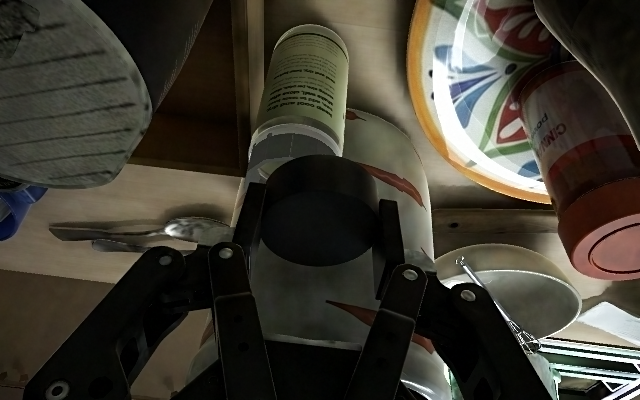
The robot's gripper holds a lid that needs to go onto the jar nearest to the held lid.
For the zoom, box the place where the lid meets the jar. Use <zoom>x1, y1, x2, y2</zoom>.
<zoom>190, 80, 470, 360</zoom>
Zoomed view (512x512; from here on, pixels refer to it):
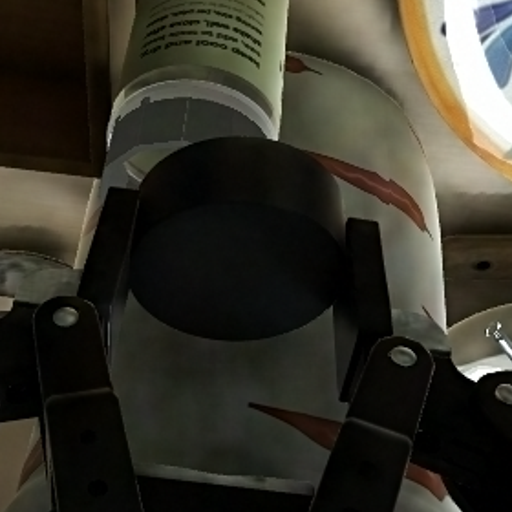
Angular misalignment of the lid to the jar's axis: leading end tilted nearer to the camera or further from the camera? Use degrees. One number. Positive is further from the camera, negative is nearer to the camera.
3
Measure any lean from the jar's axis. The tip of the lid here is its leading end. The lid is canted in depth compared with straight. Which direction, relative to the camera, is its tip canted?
Away from the camera
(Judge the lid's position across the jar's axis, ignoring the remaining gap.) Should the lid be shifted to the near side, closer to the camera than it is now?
No
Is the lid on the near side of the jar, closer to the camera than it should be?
Yes
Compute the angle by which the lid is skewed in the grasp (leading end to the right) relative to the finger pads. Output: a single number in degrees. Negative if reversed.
-2
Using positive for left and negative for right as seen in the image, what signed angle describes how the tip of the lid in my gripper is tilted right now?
3°
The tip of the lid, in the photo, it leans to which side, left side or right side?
left
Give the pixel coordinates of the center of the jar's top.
[184, 202]
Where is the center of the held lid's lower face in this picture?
[238, 214]
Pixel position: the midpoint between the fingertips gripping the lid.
[240, 228]
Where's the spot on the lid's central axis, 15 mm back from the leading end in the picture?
[236, 262]
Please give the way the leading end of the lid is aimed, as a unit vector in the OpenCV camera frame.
[0.03, -0.73, 0.68]
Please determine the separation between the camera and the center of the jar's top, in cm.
22.0 cm
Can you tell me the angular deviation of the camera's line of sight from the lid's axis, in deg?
46
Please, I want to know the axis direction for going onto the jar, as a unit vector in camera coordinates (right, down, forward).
[0.08, -0.76, 0.64]
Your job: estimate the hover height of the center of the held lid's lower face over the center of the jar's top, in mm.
11.4
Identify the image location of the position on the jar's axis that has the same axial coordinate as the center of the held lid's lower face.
[179, 237]
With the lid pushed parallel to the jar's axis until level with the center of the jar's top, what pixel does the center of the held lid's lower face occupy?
[242, 178]
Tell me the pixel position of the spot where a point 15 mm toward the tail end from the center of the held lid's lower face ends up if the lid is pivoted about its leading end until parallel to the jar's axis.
[233, 264]
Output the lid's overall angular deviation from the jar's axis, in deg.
4
